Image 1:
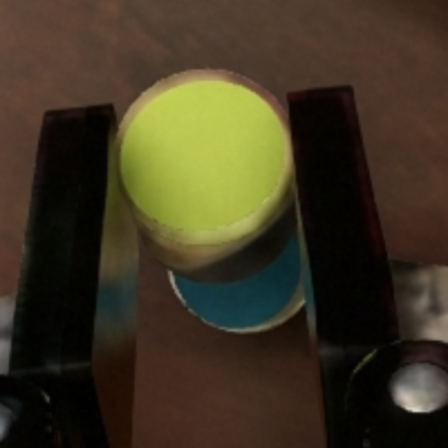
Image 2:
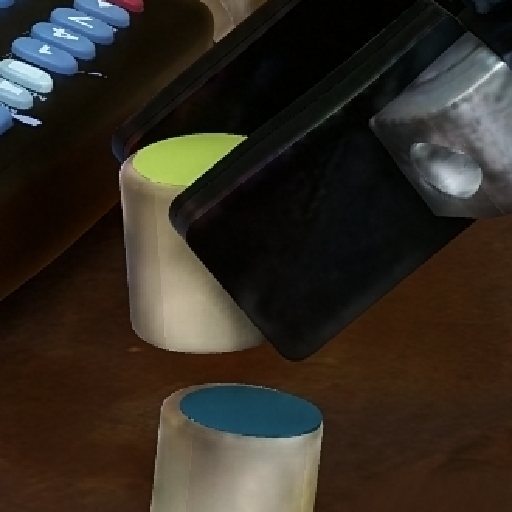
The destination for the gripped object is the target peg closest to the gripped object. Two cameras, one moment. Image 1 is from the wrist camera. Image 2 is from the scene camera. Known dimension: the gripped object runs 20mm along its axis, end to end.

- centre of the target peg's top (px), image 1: (242, 253)
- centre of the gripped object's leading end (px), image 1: (217, 205)
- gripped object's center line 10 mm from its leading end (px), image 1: (210, 179)
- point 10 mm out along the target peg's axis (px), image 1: (239, 247)
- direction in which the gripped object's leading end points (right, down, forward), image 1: [0.06, 0.31, 0.95]
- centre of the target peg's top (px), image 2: (242, 407)
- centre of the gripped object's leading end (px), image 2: (215, 323)
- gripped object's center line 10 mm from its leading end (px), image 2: (209, 239)
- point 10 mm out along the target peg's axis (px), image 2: (251, 323)
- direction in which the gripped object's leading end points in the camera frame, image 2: [0.08, 0.94, 0.34]
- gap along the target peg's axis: 10.7 mm
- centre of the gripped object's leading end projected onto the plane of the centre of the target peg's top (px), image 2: (205, 414)
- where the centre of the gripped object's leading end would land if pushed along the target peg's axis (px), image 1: (221, 213)
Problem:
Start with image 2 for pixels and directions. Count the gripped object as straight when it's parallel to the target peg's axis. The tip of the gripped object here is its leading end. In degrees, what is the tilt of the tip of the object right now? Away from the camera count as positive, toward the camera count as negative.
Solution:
+4°
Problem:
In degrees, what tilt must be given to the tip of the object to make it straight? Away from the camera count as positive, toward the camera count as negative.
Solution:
-4°
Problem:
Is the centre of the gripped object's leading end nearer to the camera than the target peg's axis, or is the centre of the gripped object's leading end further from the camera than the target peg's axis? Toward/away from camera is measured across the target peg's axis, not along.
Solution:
nearer
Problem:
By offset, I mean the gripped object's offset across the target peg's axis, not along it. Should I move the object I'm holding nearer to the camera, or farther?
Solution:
I should move it farther.
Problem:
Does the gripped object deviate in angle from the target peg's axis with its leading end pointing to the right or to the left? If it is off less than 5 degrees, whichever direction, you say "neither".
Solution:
right
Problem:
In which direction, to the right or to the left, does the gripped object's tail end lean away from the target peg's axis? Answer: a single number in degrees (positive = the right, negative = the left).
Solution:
-9
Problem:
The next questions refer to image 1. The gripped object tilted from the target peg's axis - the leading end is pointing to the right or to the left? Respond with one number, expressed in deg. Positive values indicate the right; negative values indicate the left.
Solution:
1
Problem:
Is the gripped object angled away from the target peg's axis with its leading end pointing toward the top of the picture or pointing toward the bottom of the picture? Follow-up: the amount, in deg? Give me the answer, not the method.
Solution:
down, 10 degrees
